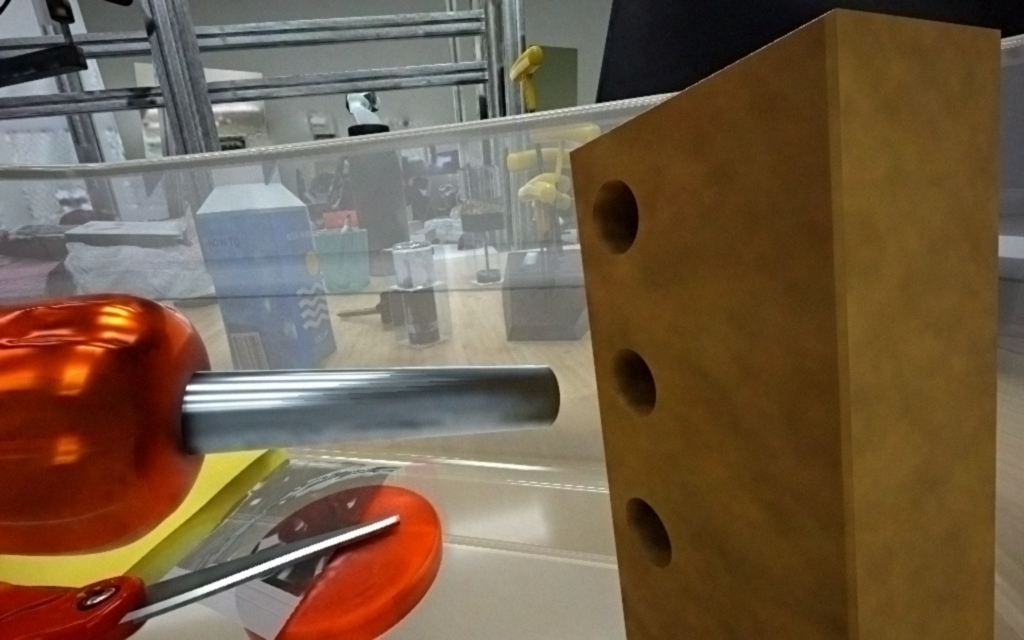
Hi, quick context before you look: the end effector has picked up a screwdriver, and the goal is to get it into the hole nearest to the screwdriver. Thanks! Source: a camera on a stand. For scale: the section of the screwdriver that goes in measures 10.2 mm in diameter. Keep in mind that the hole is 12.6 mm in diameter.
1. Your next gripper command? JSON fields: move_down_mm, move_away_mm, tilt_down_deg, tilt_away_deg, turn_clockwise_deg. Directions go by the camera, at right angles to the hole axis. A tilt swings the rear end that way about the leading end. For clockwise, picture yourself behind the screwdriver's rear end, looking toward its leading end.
{"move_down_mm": 1.9, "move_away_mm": 0.9, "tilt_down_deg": 11, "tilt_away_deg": 2, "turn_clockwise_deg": 0}
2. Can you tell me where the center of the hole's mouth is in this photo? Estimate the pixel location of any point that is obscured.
[631, 382]
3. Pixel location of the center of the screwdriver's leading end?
[547, 395]
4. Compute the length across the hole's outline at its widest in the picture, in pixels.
72 px
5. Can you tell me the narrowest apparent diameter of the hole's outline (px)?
41 px
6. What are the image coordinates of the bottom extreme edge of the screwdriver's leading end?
[550, 427]
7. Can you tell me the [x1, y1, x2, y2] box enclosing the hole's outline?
[610, 348, 656, 417]
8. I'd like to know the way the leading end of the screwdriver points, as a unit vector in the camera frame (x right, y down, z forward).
[0.93, 0.02, 0.36]
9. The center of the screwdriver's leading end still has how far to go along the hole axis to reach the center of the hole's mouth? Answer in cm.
1.70 cm
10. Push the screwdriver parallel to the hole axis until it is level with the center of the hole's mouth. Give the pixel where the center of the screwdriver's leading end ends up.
[630, 372]
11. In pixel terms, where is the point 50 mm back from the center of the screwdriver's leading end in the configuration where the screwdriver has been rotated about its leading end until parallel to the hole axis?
[184, 496]
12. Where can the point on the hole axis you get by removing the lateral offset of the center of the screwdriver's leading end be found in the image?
[548, 407]
